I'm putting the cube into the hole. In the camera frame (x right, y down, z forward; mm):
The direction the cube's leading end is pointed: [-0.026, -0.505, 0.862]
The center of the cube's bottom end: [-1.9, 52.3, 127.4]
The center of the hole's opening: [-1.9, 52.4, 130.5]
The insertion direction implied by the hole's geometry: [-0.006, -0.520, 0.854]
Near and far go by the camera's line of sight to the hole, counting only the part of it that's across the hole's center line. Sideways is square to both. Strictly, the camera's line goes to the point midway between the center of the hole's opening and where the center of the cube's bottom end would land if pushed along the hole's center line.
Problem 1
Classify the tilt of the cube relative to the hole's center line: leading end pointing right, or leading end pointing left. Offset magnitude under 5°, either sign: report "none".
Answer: none
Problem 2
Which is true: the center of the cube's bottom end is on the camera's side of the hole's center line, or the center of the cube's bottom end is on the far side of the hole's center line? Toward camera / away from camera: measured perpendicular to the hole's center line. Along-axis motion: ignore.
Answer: camera's side
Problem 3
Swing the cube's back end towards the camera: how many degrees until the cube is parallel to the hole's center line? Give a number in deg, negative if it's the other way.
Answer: -1
